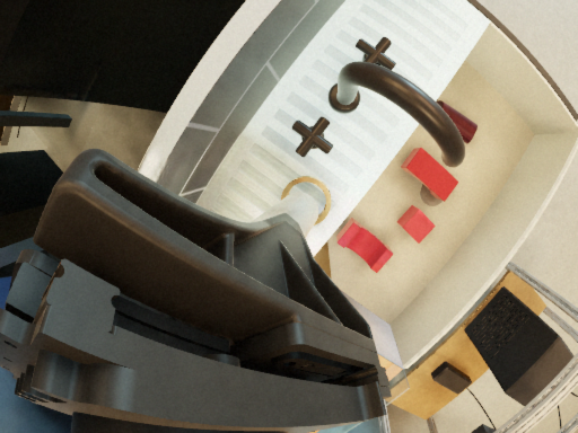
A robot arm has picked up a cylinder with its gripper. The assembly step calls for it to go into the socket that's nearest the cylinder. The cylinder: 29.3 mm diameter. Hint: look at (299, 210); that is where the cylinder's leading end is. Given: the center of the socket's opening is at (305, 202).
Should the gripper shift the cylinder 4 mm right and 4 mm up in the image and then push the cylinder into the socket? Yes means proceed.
No. Swing the cylinder's back end 8 deg right and 4 deg up in the image, pivoting on its leading end. Then make that move, and guide it straight in.
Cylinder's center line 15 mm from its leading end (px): (294, 216)
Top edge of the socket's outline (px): (306, 181)
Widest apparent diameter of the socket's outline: 41 px
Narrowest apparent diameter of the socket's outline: 40 px
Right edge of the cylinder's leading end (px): (318, 212)
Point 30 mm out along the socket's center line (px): (302, 208)
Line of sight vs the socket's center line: 10 deg
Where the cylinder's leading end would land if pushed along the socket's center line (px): (301, 207)
